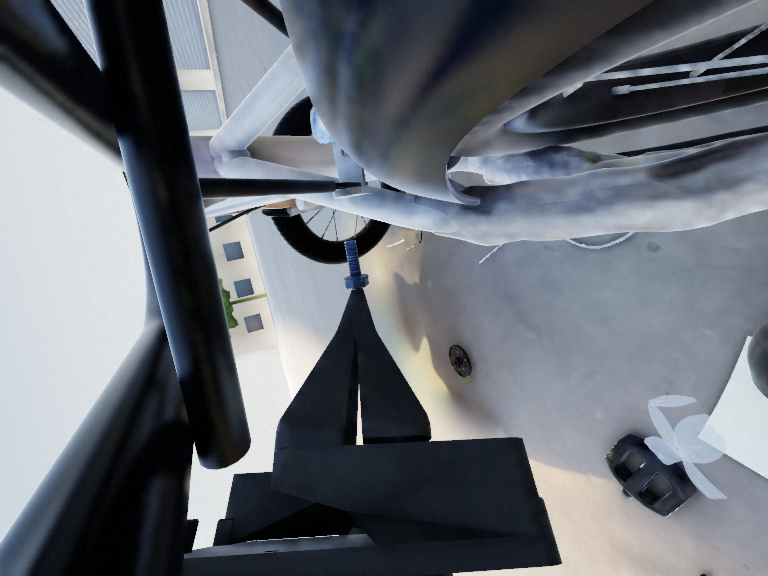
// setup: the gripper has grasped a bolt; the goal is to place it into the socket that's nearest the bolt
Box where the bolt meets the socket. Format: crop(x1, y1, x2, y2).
crop(270, 170, 400, 300)
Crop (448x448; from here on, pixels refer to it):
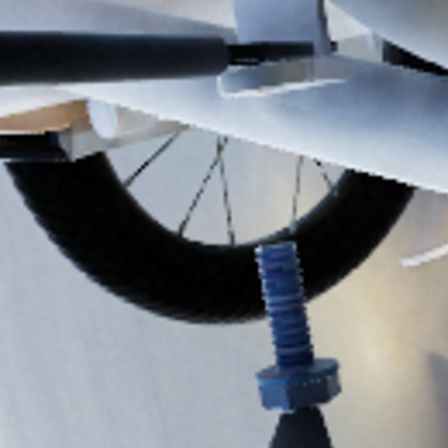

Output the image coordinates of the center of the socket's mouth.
(266, 89)

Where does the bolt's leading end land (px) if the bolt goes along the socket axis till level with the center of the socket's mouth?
(248, 91)

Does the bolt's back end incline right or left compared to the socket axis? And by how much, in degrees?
0°

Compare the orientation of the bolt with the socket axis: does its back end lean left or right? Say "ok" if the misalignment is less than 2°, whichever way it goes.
ok

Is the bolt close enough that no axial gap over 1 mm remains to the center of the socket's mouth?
No

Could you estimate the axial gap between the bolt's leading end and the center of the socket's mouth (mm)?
20 mm

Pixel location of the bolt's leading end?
(275, 246)

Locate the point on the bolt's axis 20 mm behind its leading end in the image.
(300, 388)

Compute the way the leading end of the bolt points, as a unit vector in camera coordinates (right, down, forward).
[-0.15, -0.96, -0.24]
